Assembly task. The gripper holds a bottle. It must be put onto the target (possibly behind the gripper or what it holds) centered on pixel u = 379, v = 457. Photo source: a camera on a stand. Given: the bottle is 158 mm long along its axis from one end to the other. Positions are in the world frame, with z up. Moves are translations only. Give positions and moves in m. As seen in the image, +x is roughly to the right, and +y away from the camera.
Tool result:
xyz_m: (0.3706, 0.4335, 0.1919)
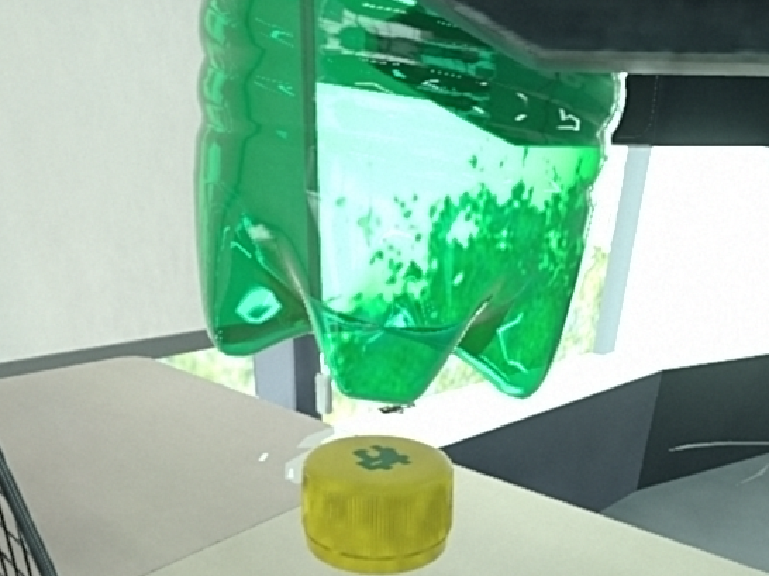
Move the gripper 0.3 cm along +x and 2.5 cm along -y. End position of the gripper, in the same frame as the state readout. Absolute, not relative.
(0.3736, 0.4085, 0.1919)
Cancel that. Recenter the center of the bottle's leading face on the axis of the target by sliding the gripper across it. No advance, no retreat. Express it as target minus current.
(-0.0013, 0.0099, 0.0000)
